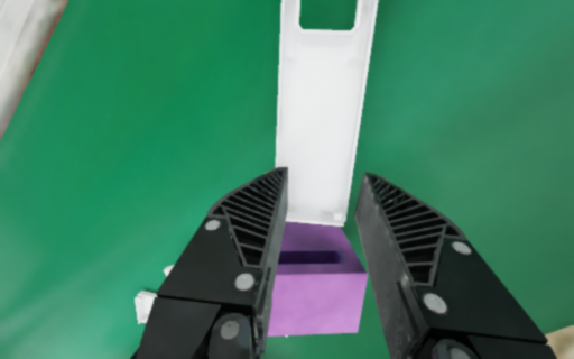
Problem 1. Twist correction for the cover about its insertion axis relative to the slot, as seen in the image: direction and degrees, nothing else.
counterclockwise 10°
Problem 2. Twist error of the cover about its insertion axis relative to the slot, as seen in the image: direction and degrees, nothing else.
clockwise 10°
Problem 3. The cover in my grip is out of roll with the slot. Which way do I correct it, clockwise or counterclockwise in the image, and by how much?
Counterclockwise, by 10°.
